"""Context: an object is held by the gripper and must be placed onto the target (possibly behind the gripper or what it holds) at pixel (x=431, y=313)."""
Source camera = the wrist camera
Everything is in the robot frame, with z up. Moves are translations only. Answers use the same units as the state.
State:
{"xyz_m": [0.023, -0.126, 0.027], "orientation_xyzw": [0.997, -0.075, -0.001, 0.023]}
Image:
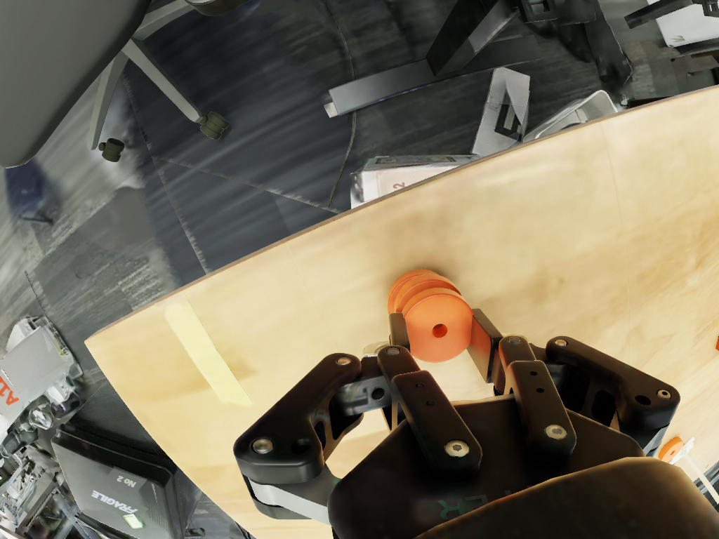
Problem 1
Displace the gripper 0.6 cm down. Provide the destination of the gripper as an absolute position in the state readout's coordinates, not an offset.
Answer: [0.023, -0.126, 0.021]
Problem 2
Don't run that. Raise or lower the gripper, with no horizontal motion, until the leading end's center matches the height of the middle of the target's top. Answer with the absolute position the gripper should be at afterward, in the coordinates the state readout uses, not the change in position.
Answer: [0.023, -0.126, 0.021]
